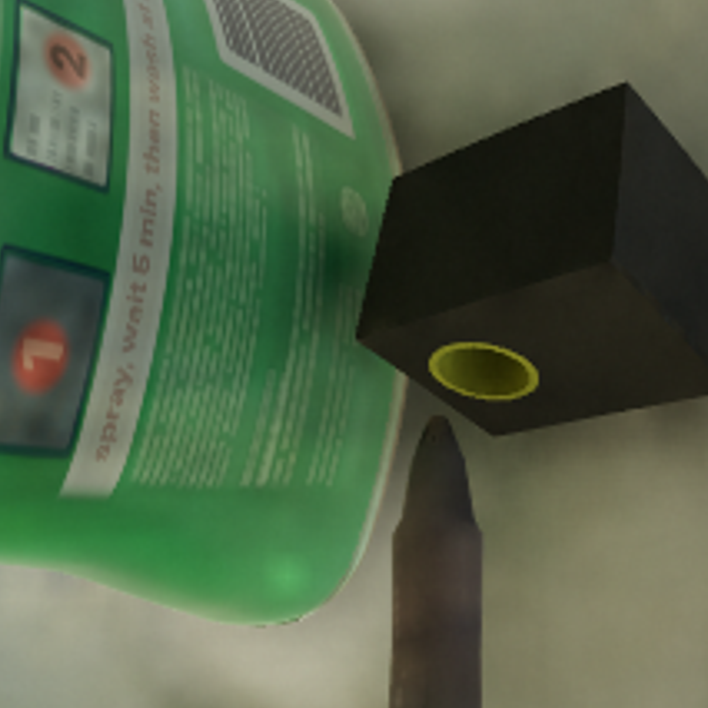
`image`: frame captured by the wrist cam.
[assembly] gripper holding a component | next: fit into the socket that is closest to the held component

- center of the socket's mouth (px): (483, 372)
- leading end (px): (438, 420)
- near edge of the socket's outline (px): (488, 348)
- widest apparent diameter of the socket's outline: 94 px
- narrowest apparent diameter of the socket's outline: 46 px
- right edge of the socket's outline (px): (530, 381)
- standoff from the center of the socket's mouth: 8.7 mm
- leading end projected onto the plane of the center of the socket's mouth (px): (449, 361)
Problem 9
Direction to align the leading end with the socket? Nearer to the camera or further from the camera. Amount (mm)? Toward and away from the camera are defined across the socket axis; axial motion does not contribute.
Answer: further, 1.2 mm
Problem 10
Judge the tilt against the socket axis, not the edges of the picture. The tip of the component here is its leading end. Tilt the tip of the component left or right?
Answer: Right
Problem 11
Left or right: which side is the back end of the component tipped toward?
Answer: Right
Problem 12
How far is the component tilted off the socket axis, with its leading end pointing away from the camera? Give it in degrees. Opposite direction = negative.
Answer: 1
